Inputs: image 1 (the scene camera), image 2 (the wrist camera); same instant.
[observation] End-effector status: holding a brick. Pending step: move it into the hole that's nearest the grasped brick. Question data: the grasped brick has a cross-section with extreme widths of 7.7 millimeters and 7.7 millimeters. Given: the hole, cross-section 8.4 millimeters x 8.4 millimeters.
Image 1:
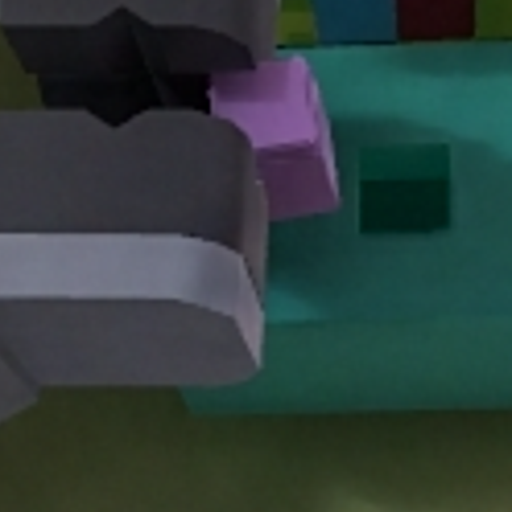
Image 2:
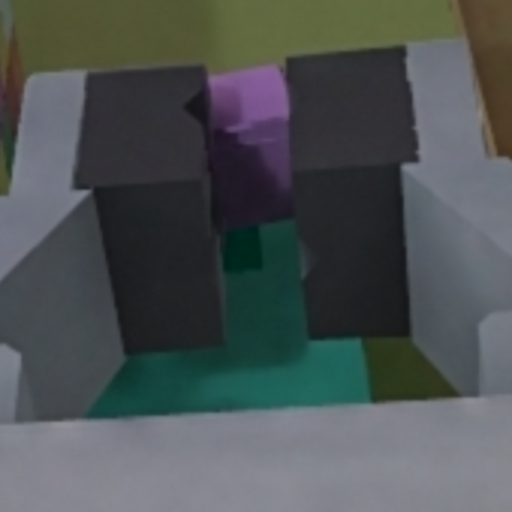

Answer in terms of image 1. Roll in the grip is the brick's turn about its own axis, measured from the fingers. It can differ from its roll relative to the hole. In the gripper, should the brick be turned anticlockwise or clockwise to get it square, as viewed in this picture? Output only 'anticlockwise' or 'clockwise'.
clockwise

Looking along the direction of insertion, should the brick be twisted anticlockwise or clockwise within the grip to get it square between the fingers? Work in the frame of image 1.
clockwise

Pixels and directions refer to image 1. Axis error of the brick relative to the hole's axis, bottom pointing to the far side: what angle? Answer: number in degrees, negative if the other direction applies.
-0.9

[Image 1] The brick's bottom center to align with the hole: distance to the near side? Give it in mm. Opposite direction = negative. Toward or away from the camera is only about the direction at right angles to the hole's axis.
-3.6

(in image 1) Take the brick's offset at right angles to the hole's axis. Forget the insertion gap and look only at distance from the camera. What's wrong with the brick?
Too close to the camera.

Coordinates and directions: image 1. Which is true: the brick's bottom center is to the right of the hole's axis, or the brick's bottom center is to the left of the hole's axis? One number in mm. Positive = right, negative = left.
-9.4

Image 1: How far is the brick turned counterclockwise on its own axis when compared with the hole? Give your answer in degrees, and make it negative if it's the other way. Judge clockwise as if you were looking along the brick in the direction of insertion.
7.0

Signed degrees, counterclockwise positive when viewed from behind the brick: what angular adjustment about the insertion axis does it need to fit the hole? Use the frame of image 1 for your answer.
-7.0

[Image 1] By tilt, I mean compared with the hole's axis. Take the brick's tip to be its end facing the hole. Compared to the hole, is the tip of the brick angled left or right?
Right.

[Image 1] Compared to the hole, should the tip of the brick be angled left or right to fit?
Left.
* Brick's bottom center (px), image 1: (287, 174)
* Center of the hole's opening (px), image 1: (402, 188)
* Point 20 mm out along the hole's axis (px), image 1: (394, 74)
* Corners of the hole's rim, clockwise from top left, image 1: (354, 146), (449, 143), (451, 230), (355, 233)
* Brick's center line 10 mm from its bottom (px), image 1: (264, 114)
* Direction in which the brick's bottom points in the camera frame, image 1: [0.12, 0.25, 0.96]
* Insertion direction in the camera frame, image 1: [0.04, 0.24, 0.97]
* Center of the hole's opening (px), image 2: (216, 245)
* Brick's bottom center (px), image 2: (258, 195)
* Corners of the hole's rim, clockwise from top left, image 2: (172, 222), (258, 213), (263, 270), (173, 279)
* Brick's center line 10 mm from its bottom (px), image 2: (247, 108)
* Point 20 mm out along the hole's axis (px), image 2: (193, 75)
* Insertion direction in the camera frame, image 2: [0.14, 0.81, 0.57]
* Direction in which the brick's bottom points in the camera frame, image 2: [0.15, 0.76, 0.63]
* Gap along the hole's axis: 12.8 mm
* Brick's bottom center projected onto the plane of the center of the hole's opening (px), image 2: (271, 304)
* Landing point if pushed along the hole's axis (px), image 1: (301, 239)

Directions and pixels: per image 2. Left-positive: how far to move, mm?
4.4 mm

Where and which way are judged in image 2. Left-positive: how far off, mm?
-4.4 mm

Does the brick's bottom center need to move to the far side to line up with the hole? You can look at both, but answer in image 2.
Yes

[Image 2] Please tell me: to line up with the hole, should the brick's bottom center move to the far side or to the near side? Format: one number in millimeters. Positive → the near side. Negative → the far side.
-9.0
